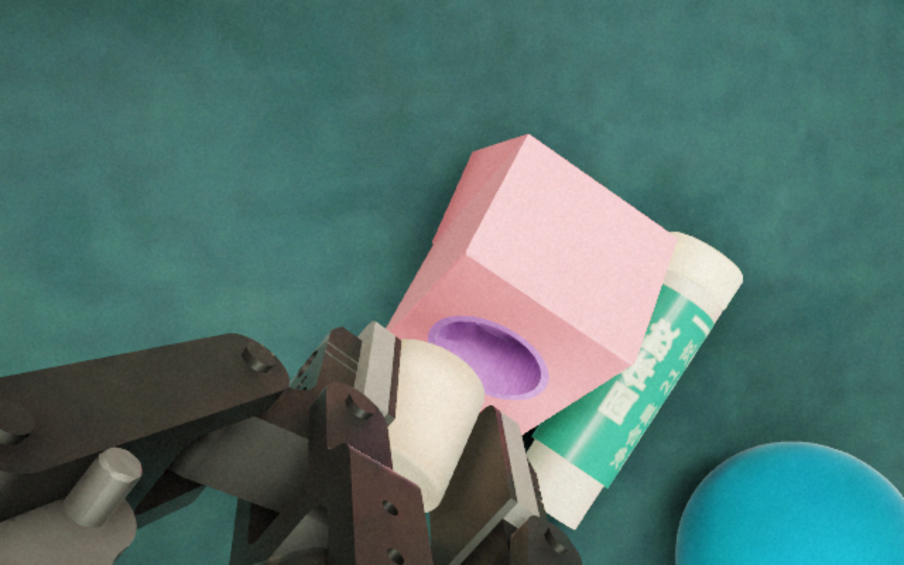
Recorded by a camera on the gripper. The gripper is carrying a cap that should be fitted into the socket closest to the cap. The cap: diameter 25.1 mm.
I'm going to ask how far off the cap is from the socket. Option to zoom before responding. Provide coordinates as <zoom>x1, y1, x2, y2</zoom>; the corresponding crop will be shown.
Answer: <zoom>300, 210, 600, 510</zoom>
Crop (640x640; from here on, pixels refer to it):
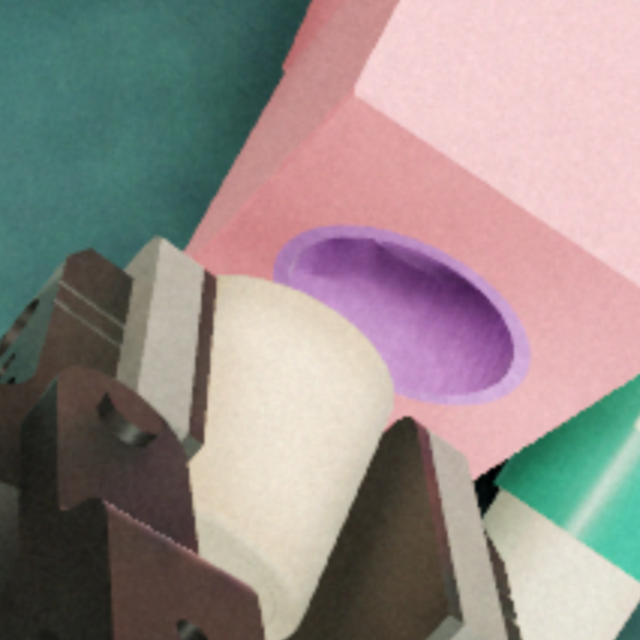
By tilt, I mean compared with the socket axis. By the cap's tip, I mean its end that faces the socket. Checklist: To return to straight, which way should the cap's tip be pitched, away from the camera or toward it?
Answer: The tip should be pitched 3° toward the camera.
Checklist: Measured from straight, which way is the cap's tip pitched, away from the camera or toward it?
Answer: The tip is pitched 3° away from the camera.
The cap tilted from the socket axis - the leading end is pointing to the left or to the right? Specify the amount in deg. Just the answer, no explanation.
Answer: 1 degree left
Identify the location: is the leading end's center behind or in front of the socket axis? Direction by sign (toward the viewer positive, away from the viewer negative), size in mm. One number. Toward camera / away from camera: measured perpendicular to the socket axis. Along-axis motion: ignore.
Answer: 5
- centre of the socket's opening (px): (399, 318)
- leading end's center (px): (277, 359)
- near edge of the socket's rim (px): (431, 257)
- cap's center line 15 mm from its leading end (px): (219, 478)
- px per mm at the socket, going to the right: 9.4
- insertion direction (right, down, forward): [0.38, -0.71, 0.59]
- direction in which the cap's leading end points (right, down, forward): [0.36, -0.69, 0.63]
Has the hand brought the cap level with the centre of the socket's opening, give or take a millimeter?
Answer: no
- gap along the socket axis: 14 mm
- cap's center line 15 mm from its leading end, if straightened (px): (216, 481)
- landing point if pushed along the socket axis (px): (330, 255)
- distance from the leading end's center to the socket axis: 11 mm
